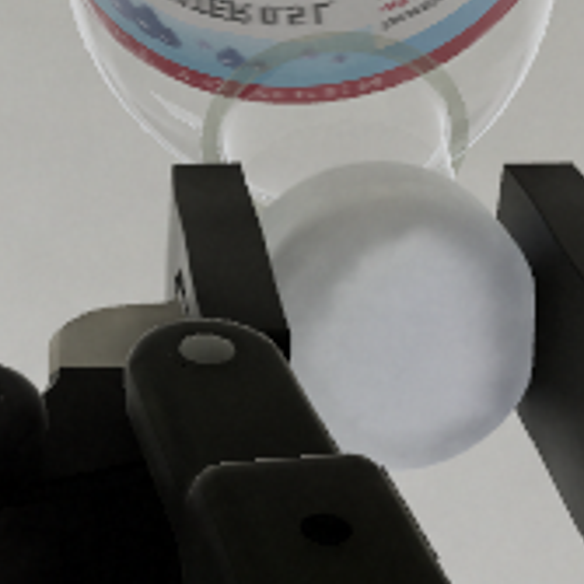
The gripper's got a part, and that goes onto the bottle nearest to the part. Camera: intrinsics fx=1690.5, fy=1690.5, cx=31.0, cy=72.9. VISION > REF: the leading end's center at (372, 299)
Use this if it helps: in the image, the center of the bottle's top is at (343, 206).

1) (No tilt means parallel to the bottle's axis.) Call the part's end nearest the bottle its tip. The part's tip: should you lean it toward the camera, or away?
toward
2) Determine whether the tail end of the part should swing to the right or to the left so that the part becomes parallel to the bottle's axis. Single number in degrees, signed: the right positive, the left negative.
-8
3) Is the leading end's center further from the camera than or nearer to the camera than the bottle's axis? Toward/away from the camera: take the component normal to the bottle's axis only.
further
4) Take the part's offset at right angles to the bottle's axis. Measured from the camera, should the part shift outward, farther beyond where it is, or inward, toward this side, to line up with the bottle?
Inward
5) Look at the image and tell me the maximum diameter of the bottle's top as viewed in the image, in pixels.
228
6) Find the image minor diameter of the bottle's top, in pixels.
166
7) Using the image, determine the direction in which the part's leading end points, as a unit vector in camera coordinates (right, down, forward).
[0.01, -0.17, 0.99]
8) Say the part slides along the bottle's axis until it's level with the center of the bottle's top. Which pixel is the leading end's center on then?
(364, 246)
